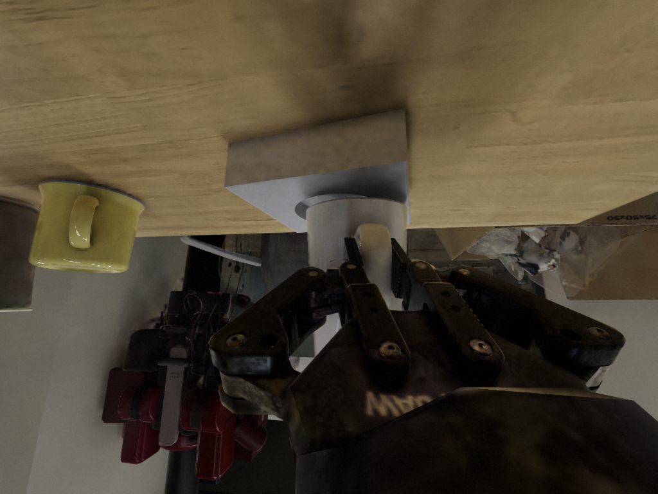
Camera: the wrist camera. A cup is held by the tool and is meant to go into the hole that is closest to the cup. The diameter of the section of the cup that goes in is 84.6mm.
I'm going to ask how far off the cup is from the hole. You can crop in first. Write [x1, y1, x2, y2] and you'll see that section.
[230, 100, 470, 340]
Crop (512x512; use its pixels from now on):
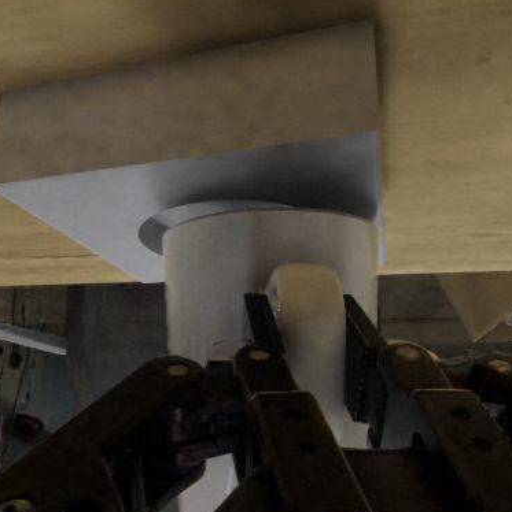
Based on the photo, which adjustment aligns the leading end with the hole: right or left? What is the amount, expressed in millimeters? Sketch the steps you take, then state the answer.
Leading end at (268, 237), hole at (233, 239)
Gap along the axis ≈ 8.8 mm
Pushed straight in, it lands at (268, 216)
Its miss has a component of 34.5 px right
Scale that way ≈ 2.37 px/mm
Offset = 34.5 / 2.37 = 14.6 mm
Final answer: 14.6 mm left
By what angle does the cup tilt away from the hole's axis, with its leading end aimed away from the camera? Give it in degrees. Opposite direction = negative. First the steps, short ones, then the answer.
If it were straight, the cup would be seen about 70° from end-on
It's seen about 76° from end-on
Its tail end leans 76 - 70 = 6° farther from the camera, so its leading end points closer to the camera
Final answer: -6
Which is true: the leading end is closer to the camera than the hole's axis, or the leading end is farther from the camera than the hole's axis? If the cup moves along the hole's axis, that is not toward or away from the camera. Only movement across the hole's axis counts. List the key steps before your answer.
Leading end at (268, 237), hole at (233, 239)
Gap along the axis ≈ 8.8 mm
Pushed straight in, it lands at (268, 216)
Its miss has a component of 21.9 px closer to the camera
Scale that way ≈ 0.85 px/mm
Offset = 21.9 / 0.85 = 25.8 mm
Final answer: Closer
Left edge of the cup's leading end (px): (162, 239)
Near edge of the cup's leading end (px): (272, 205)
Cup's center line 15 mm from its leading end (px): (269, 274)
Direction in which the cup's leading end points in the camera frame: [-0.01, -0.99, 0.11]
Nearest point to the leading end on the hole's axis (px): (233, 258)
